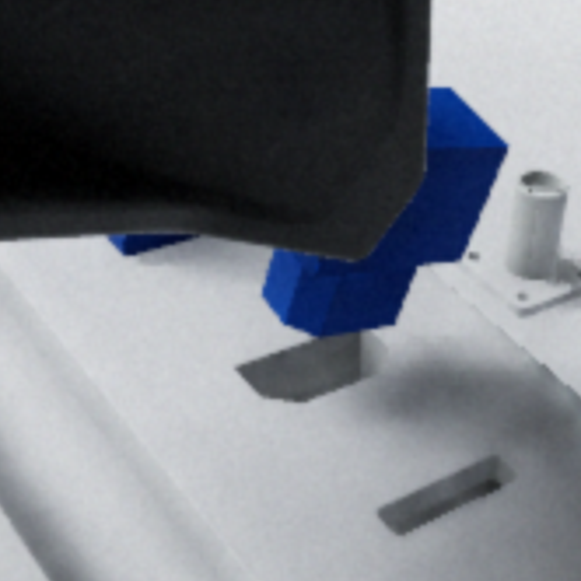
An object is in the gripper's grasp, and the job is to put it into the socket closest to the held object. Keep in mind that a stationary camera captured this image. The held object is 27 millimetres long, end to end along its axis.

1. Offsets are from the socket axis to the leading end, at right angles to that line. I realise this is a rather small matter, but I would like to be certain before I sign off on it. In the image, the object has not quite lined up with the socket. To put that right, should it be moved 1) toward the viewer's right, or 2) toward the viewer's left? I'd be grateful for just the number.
2
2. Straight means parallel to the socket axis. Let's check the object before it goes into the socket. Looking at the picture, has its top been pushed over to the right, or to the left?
Right
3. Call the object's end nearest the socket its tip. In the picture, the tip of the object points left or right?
left
